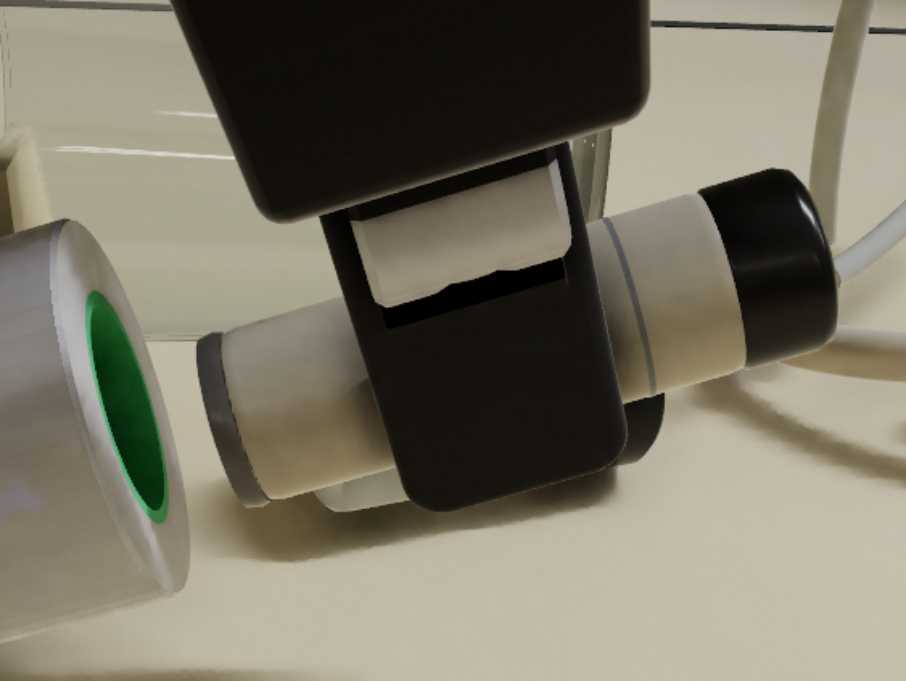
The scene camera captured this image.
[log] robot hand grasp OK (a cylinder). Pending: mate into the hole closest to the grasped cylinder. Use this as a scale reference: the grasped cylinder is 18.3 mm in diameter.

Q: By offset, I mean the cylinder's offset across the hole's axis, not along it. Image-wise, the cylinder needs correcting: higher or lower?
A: Higher
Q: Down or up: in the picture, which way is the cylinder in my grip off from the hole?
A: down
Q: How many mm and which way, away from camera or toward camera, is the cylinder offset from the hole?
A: 1.7 mm away from the camera.
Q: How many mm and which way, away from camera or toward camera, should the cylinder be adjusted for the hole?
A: 1.7 mm toward the camera.
